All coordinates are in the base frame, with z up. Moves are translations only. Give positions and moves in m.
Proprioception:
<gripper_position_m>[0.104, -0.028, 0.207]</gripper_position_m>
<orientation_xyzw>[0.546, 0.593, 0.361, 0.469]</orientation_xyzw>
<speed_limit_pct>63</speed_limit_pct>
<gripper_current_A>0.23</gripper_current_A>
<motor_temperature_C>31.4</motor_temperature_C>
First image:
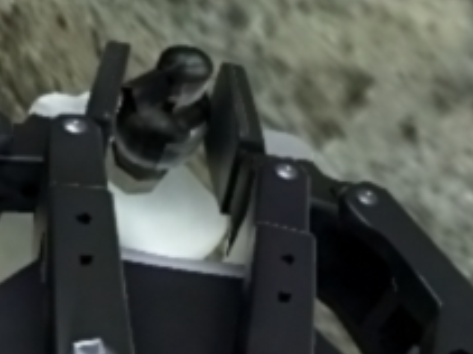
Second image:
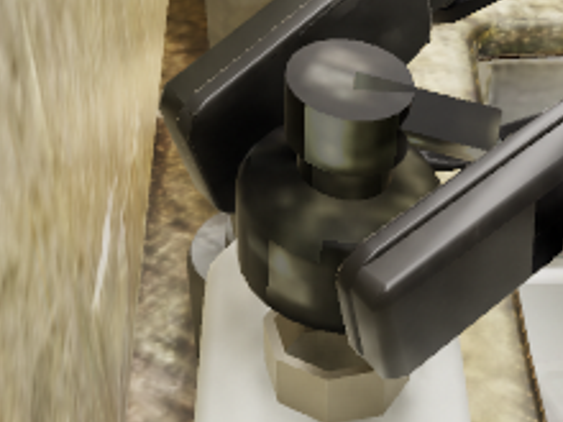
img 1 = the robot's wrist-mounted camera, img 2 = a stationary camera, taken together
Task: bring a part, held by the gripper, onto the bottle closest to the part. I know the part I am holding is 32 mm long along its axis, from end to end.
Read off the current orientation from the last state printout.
[0.546, 0.593, 0.361, 0.469]

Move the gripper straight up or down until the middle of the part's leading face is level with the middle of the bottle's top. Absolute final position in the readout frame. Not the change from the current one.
[0.104, -0.028, 0.196]

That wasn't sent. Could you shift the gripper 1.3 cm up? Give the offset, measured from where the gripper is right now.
[0.000, 0.000, 0.013]
